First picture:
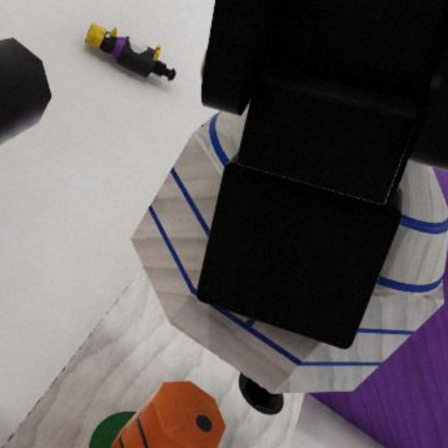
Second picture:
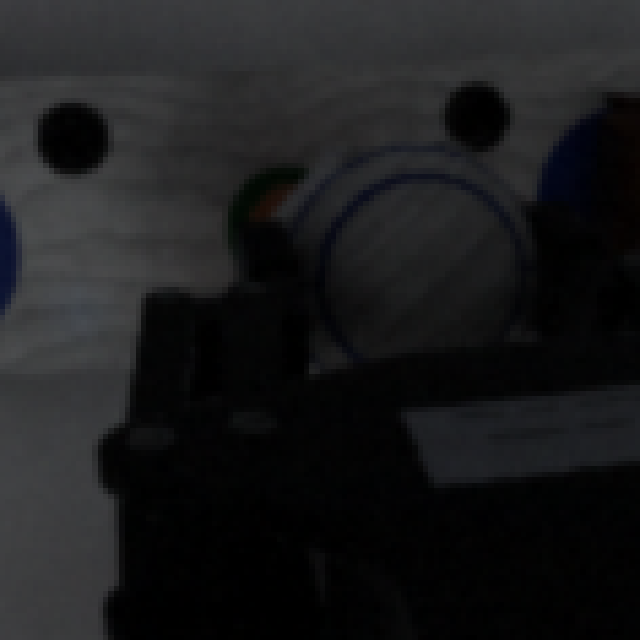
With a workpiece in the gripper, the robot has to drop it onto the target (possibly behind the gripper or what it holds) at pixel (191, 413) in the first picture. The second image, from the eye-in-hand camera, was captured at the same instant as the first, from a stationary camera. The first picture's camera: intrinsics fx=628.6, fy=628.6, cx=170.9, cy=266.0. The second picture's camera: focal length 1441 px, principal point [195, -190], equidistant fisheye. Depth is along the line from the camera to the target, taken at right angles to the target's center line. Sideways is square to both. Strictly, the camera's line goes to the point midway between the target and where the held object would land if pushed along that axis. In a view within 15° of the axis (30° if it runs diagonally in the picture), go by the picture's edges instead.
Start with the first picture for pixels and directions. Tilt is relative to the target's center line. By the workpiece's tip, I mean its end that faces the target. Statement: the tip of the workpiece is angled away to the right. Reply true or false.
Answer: true

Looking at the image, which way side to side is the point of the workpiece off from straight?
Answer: Right

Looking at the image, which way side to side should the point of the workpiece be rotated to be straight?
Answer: Left

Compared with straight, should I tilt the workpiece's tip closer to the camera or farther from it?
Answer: Farther from the camera.

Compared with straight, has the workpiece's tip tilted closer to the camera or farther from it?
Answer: Closer to the camera.

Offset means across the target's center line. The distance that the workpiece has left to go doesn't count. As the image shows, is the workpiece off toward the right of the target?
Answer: No

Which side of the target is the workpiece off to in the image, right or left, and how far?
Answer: Left, 6.7 mm

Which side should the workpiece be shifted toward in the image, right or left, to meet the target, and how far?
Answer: Right, 6.7 mm
